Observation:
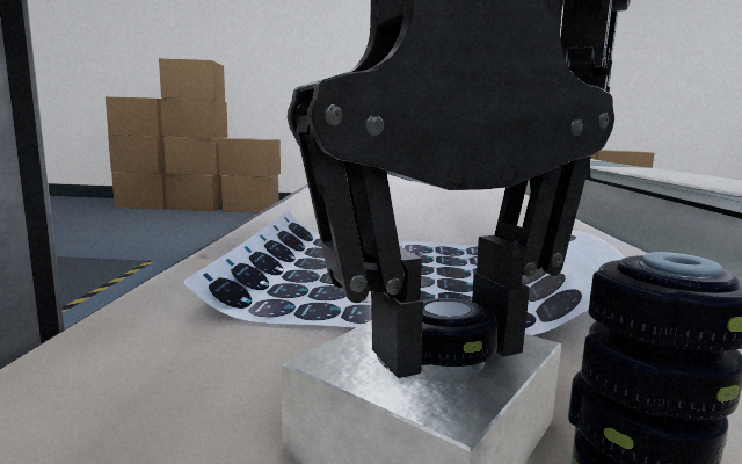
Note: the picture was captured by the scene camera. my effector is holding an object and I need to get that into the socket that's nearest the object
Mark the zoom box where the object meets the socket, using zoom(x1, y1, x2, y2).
zoom(310, 194, 580, 464)
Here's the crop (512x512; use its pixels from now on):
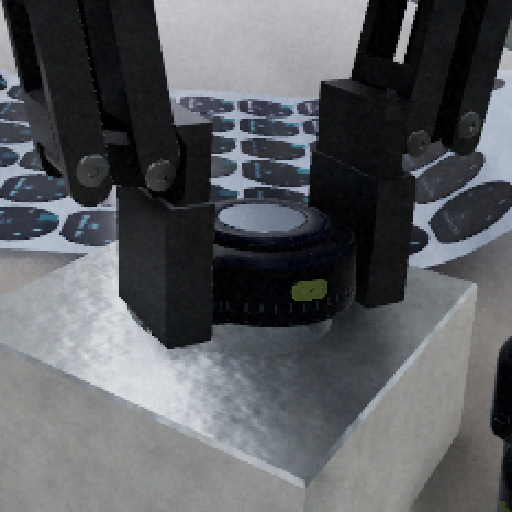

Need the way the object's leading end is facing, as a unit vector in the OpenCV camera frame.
[0.01, 0.99, 0.16]

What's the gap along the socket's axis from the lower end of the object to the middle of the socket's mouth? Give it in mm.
3.8 mm

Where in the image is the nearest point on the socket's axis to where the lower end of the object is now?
(229,284)

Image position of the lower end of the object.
(256,290)

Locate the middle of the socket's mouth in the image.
(228,306)

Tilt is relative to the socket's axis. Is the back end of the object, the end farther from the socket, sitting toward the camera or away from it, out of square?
Away from it

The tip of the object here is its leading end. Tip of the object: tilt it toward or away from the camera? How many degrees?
Away, 2°

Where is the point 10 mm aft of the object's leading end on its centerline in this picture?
(256,230)

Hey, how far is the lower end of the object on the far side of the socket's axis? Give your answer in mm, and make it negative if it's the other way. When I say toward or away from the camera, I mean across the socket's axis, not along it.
-1.0

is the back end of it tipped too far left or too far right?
left

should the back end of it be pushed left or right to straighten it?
right

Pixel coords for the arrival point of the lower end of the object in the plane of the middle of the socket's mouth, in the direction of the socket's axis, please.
(254,311)

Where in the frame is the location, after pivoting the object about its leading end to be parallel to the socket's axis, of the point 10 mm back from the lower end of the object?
(260,231)
